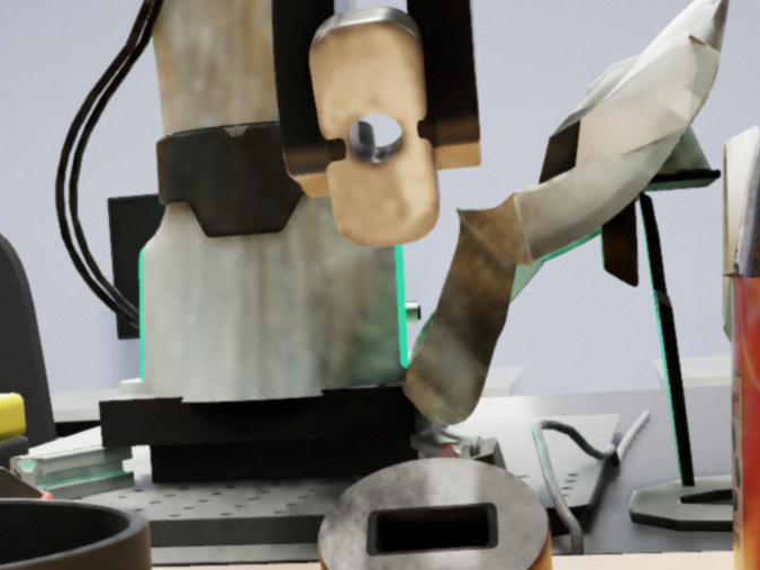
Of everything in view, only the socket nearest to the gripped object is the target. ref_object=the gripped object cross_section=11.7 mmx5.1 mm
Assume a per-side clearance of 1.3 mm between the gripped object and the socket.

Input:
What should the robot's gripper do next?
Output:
Swing the gripped object's back end 6 degrees toward the viewer, pivoting on its leading end. Shift the gripped object 4 mm toward the viewer. Then guide it straight in.
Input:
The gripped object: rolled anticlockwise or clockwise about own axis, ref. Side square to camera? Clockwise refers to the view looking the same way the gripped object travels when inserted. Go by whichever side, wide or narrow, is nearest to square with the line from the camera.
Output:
clockwise
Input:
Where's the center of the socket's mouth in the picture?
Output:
(431, 529)
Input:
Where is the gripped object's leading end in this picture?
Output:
(391, 237)
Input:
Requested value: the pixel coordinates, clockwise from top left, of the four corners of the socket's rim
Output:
(376, 513), (487, 505), (489, 545), (374, 552)
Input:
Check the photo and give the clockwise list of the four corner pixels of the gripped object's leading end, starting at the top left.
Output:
(349, 233), (436, 223), (435, 242), (346, 252)
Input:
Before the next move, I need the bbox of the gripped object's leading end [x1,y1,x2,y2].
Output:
[346, 223, 436, 252]
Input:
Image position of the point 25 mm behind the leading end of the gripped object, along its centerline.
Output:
(361, 18)
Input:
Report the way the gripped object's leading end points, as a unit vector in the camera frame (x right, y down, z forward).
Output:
[0.19, 0.82, 0.54]
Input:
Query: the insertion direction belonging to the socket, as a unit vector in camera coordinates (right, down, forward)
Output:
[0.18, 0.75, 0.63]
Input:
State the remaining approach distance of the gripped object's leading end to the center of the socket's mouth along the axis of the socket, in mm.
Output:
40 mm
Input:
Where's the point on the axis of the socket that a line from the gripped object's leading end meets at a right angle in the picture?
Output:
(399, 257)
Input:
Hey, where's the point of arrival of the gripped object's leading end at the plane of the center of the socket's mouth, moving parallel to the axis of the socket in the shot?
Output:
(424, 507)
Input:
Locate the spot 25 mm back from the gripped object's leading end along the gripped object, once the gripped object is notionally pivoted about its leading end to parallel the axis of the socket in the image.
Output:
(366, 27)
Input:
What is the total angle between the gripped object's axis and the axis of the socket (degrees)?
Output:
6 degrees
